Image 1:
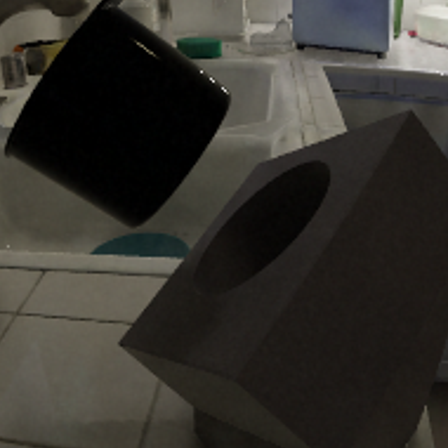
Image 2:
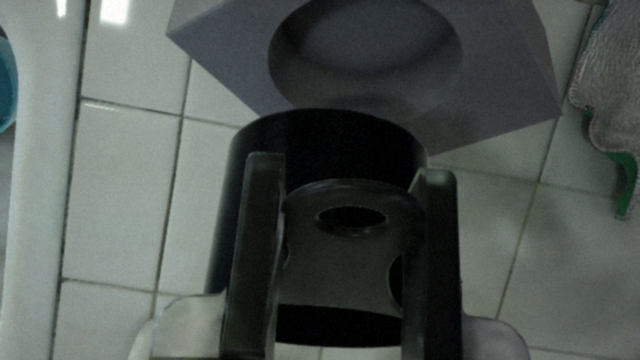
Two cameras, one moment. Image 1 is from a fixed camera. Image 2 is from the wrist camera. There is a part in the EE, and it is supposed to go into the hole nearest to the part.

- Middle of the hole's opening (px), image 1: (258, 225)
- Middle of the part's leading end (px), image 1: (182, 161)
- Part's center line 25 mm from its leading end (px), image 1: (132, 126)
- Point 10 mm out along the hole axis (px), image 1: (242, 208)
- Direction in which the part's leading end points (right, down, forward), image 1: [0.82, 0.54, 0.18]
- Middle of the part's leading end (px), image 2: (328, 155)
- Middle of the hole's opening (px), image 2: (364, 68)
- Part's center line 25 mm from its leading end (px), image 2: (324, 221)
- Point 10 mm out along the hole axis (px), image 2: (363, 87)
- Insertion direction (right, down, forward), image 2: [0.06, -0.84, 0.54]
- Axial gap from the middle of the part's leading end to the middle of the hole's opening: 38 mm
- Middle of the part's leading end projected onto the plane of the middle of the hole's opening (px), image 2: (333, 76)
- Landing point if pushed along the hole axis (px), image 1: (246, 224)
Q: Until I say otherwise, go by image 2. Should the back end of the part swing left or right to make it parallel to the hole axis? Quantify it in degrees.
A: 0°
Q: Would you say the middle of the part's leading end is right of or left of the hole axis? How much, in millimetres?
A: 12 mm left
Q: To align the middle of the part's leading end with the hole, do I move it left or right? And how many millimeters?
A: 12 mm right
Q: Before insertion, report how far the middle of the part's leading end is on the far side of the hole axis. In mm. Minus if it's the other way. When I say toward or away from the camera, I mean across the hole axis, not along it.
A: 5
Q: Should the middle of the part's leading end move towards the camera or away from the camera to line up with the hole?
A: Towards
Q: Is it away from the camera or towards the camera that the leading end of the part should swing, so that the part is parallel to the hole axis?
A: Away
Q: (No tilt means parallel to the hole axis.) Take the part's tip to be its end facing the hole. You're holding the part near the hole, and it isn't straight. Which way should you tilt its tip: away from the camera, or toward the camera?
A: away
